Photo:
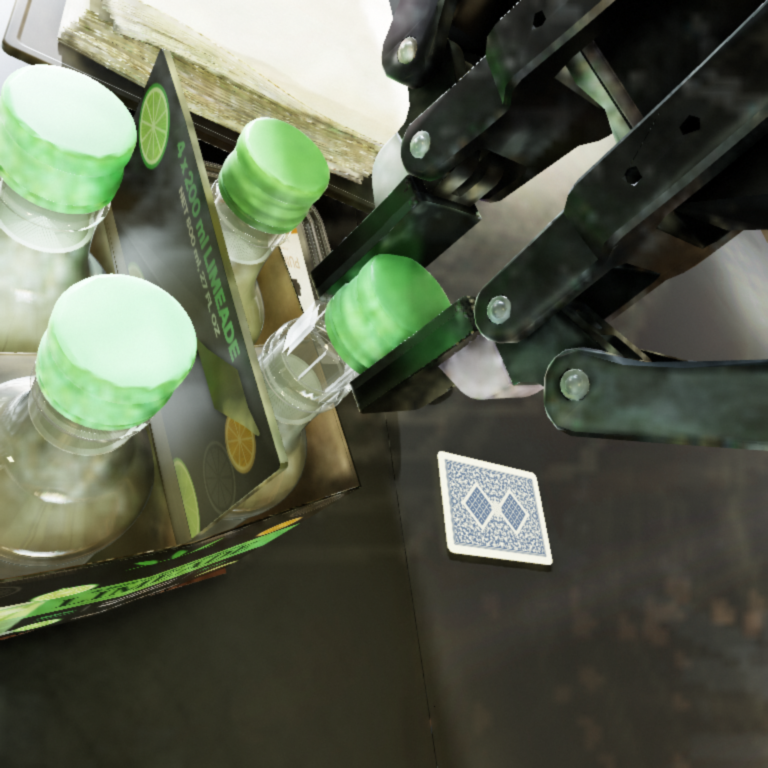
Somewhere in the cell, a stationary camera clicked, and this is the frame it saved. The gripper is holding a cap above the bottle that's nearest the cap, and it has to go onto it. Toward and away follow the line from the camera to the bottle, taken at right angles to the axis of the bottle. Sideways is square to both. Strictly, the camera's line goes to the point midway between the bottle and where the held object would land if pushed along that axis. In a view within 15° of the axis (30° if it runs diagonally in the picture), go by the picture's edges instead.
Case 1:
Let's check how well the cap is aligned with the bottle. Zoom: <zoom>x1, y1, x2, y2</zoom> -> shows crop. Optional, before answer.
<zoom>260, 250, 440, 430</zoom>
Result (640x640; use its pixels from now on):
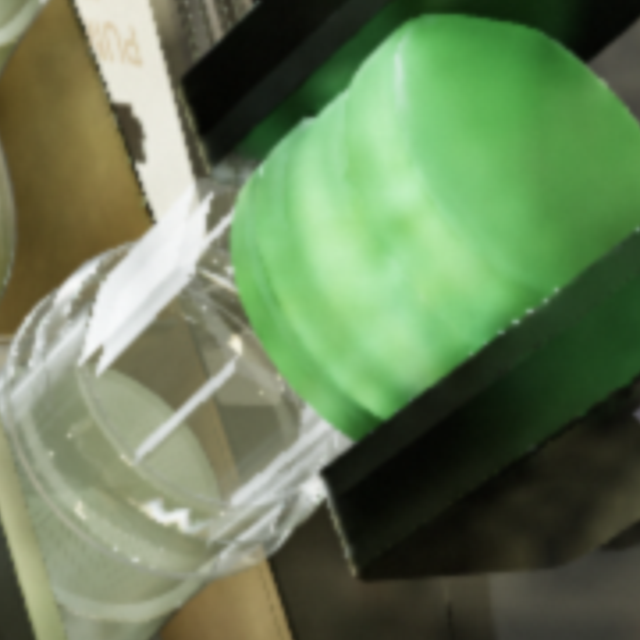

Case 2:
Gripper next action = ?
Swing the cap's rear end 5° toward the camera, pivoting on its leading end. Move the cap 5 mm up in the image. Then slide it straight on.

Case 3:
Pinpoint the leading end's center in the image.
(382, 310)

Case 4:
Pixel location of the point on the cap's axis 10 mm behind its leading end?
(477, 230)

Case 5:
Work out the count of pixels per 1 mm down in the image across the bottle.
14.9

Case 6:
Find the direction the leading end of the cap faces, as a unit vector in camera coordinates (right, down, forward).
[-0.62, 0.46, 0.63]

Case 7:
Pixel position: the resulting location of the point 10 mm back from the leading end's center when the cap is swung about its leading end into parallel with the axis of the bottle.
(469, 234)

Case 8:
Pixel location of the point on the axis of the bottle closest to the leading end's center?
(328, 265)

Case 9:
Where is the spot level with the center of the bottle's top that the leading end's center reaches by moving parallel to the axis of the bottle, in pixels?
(360, 331)
